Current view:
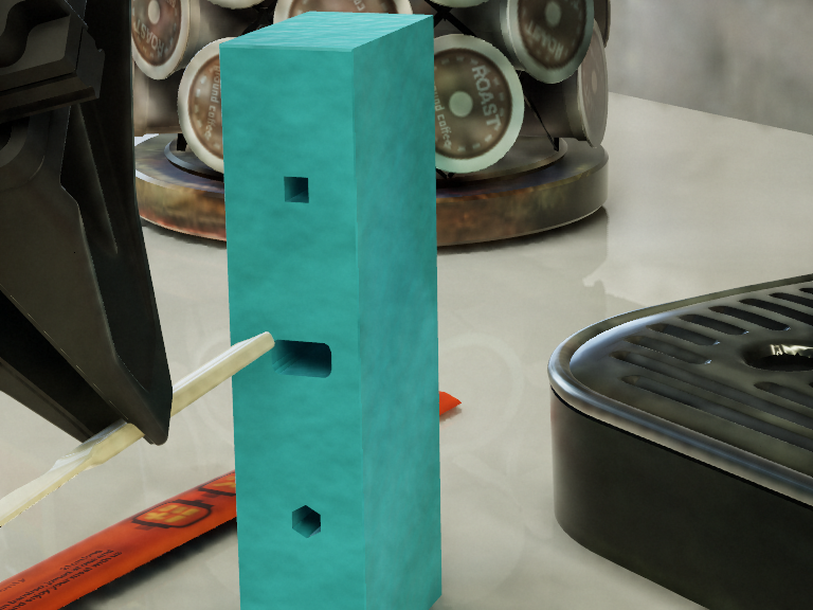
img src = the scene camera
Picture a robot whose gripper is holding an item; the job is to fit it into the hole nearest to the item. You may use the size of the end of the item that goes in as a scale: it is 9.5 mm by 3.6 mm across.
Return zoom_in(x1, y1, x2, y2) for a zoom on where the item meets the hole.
zoom_in(170, 240, 350, 420)
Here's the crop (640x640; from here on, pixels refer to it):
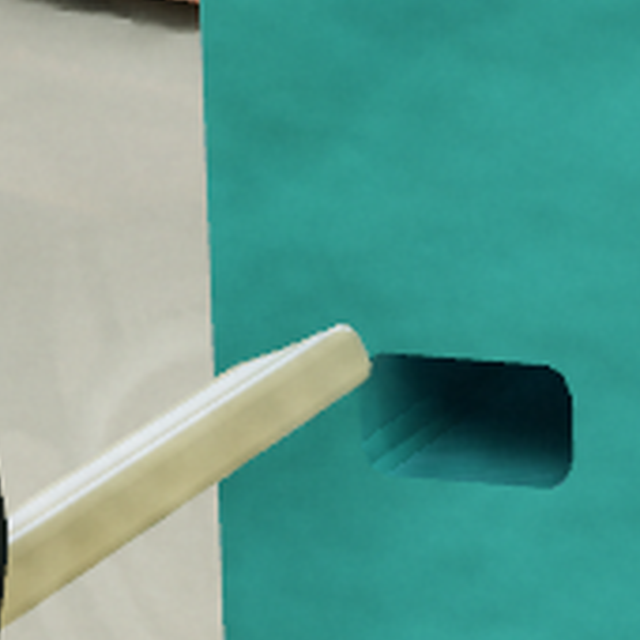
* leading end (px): (309, 366)
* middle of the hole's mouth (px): (465, 420)
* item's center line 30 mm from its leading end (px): (97, 508)
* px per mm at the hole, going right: 16.1
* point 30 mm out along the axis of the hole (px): (264, 564)
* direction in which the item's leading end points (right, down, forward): [0.33, -0.24, 0.91]

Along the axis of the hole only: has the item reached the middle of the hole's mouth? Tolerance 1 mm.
no
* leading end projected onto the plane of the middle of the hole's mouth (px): (372, 324)
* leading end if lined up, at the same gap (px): (404, 464)

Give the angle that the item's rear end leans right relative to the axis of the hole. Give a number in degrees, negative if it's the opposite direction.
0

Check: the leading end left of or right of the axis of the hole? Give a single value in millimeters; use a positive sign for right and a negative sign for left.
-5.8

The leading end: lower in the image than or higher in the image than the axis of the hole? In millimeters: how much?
higher, 5.3 mm

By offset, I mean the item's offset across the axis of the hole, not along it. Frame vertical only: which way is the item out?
Toward the top

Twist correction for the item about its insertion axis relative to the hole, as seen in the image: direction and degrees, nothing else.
clockwise 24°

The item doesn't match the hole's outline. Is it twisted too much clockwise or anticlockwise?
anticlockwise

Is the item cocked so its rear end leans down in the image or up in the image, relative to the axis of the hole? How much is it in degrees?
0°
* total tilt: 0°
